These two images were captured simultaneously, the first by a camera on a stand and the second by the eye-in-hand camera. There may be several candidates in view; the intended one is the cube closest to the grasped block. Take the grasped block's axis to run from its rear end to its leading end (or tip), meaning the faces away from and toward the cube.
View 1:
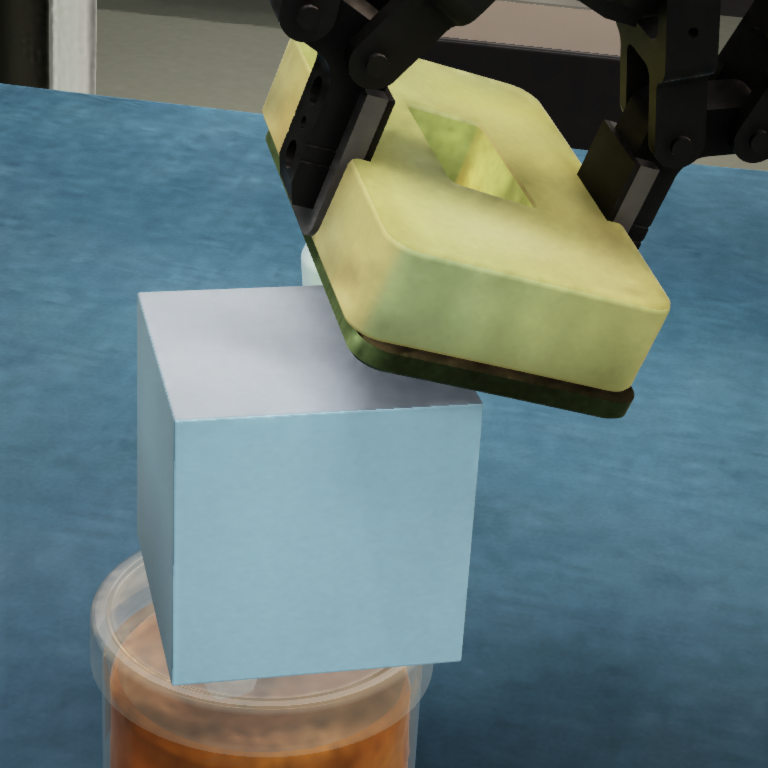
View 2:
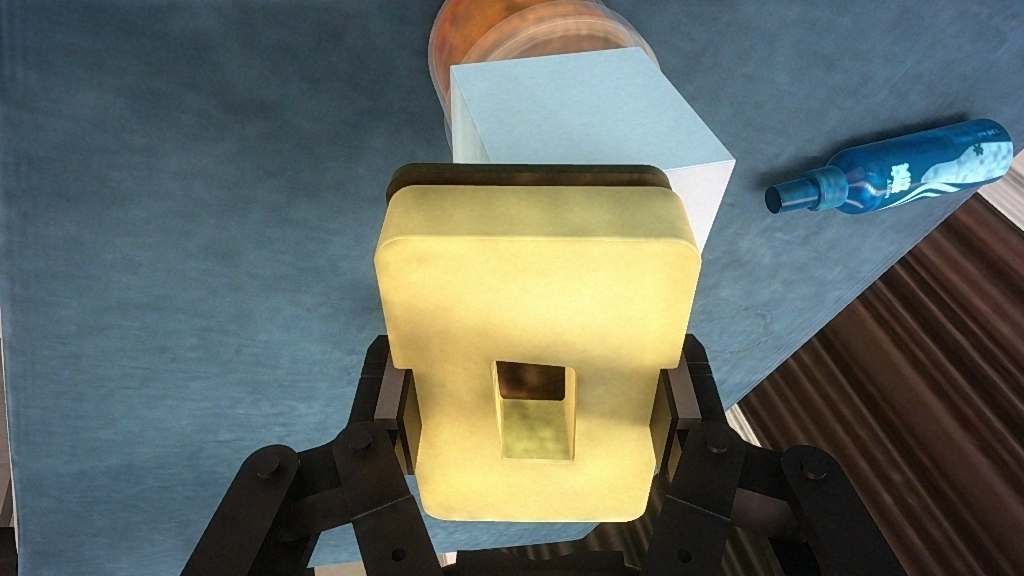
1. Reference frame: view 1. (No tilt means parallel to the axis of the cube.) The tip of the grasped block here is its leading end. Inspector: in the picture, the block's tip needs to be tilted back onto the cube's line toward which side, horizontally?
Right

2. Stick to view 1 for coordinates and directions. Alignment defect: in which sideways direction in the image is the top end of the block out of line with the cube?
Right

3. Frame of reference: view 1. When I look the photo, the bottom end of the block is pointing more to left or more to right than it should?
left

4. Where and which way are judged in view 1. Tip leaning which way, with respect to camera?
Away from the camera.

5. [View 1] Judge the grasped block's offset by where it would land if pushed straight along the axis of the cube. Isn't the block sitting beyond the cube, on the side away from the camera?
Yes

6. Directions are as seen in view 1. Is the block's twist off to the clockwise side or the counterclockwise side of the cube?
counterclockwise

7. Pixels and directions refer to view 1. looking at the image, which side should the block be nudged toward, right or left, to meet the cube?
left

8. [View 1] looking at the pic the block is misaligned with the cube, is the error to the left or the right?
to the right

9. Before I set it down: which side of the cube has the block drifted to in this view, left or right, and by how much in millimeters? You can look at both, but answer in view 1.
Right, 30 millimeters
